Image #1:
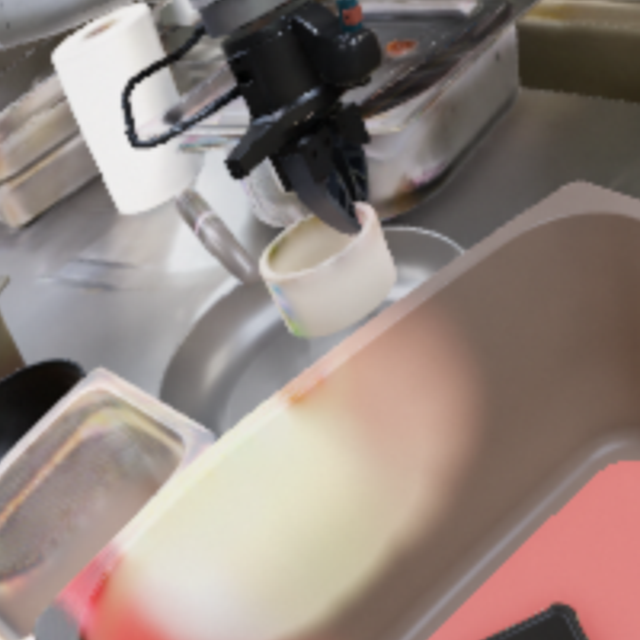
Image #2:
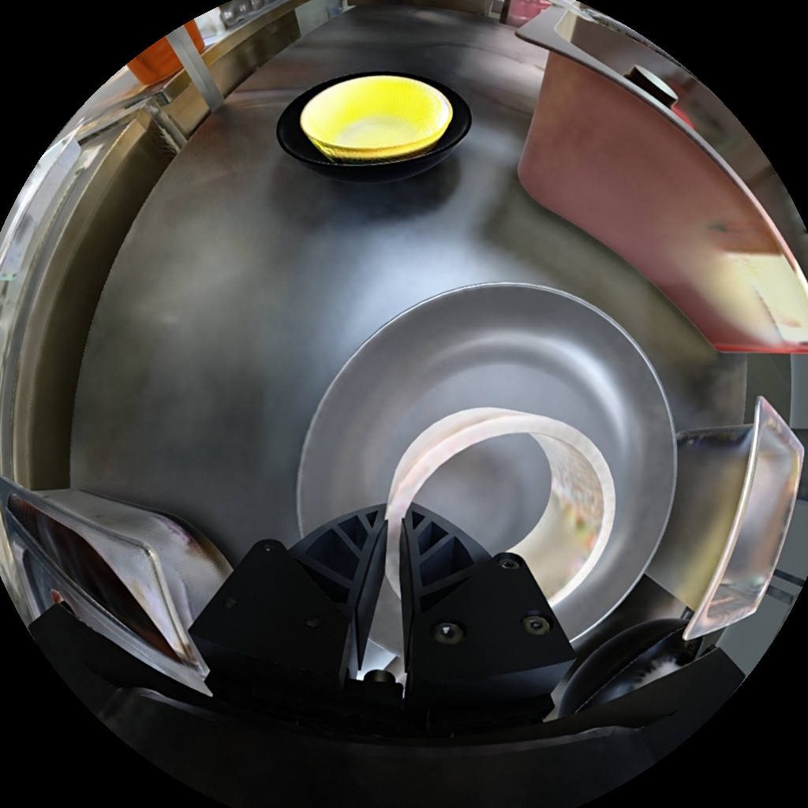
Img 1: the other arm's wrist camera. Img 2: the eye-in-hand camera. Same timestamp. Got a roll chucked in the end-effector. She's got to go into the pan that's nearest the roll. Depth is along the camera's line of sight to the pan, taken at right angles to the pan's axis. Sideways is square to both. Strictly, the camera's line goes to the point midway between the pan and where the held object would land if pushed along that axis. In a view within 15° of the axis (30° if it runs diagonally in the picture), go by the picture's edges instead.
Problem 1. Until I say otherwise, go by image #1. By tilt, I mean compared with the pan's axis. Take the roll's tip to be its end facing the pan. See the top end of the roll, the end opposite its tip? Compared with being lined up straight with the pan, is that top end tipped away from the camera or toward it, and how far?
Away from the camera, 3 degrees.
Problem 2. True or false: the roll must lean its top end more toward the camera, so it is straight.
True
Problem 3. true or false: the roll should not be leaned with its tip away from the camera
false
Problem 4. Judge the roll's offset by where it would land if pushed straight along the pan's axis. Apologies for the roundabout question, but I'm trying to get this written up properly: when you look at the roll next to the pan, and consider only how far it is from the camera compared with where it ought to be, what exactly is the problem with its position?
It's too far from the camera
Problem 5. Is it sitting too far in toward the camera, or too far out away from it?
Too far out away from it
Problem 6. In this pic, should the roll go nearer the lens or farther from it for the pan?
Nearer
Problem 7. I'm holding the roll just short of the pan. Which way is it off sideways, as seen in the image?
Right.
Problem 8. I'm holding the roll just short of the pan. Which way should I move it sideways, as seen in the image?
Left.
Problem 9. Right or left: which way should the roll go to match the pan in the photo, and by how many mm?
Left, 29.3 mm
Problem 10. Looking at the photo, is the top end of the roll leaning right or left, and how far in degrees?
Left, 2°
